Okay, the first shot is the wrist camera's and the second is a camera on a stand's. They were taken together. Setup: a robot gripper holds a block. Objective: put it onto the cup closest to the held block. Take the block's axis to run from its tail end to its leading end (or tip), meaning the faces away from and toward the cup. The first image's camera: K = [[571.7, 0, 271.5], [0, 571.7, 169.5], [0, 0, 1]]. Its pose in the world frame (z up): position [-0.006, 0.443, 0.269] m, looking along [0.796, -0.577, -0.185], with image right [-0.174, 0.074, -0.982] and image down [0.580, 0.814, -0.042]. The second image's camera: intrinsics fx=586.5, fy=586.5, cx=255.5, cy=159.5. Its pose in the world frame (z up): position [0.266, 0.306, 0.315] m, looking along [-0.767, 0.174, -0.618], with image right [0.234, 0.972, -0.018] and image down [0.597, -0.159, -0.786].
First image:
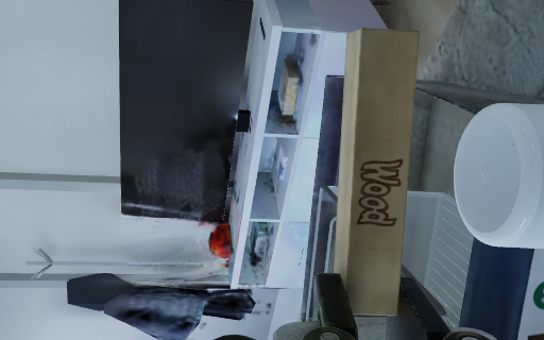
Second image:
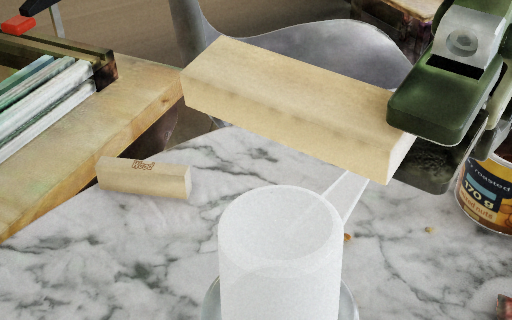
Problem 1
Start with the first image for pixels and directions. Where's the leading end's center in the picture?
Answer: (397, 171)
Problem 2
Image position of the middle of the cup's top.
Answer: (484, 173)
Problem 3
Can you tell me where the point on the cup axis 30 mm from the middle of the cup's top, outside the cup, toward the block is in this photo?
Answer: (393, 169)
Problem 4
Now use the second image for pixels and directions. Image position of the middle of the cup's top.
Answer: (280, 221)
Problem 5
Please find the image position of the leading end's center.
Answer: (296, 120)
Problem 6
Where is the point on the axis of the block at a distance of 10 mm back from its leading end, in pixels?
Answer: (296, 97)
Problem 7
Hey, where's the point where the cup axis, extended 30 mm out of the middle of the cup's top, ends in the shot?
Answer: (281, 153)
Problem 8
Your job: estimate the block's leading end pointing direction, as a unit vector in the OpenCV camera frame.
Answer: [0.06, 0.68, 0.73]
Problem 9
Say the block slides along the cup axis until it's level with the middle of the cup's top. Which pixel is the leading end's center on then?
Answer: (294, 197)
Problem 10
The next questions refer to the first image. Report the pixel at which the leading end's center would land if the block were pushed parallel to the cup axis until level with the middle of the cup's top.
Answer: (510, 176)
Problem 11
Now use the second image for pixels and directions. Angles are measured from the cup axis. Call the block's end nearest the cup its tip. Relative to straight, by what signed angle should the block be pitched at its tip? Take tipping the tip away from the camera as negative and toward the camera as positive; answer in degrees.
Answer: +9°
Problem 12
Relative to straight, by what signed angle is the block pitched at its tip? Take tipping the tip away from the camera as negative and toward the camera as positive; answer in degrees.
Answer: -9°
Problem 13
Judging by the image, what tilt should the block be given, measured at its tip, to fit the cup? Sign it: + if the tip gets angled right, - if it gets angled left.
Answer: -2°
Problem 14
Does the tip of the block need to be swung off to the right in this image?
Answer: No.
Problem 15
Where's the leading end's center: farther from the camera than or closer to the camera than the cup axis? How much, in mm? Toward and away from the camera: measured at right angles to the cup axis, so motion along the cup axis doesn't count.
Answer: Farther, 12.5 mm
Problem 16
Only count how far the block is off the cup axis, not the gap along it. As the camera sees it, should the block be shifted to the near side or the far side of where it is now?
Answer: the near side
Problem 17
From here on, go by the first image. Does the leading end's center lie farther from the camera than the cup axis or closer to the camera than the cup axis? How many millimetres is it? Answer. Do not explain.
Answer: Closer, 13.4 mm
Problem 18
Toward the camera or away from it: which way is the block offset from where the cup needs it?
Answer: Toward
